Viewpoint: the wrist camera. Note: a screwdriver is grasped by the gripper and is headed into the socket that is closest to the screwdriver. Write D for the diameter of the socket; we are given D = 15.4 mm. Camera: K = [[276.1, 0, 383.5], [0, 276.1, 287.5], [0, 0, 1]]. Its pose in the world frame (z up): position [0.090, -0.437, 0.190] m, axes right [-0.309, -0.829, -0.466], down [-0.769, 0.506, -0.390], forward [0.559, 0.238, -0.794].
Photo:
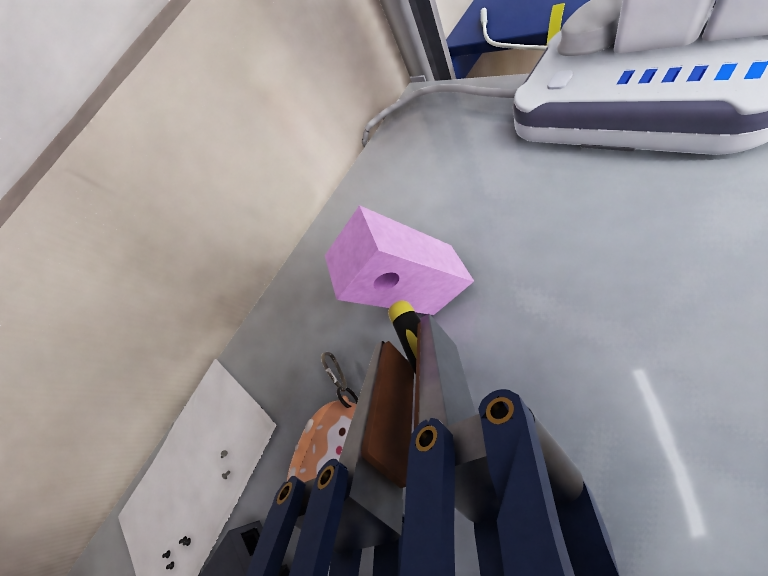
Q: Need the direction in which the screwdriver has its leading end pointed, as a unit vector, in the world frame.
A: [0.99, 0.09, 0.07]

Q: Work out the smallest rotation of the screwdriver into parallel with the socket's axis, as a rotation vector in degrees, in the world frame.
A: [0, 4, -5]

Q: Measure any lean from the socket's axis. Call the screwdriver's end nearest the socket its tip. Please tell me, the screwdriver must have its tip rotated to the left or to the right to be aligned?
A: To the right.

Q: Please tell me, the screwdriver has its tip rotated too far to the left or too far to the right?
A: Too far to the left.

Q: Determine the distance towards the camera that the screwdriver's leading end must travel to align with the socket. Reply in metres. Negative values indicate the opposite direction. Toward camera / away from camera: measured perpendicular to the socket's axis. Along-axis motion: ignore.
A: 0.0036

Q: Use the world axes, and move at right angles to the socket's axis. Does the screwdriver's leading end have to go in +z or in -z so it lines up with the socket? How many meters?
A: +z, 0.0035 m

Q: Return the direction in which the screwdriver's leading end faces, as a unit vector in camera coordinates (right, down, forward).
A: [-0.42, -0.74, 0.52]

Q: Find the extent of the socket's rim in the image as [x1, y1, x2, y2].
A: [373, 272, 399, 290]

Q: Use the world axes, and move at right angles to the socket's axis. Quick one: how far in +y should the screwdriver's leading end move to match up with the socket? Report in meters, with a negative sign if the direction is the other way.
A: -0.0008

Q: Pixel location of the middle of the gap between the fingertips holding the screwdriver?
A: (415,349)

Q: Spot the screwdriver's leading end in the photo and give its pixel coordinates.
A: (396,305)

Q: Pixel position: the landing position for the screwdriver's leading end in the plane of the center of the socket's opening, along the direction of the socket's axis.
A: (388,285)

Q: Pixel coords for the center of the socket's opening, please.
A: (386,281)

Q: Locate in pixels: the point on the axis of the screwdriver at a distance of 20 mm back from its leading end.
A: (414,335)

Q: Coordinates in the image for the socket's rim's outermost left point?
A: (373,287)

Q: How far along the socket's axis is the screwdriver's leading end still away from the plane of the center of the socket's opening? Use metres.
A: 0.0142 m

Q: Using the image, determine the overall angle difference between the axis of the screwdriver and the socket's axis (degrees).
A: 6.7 deg
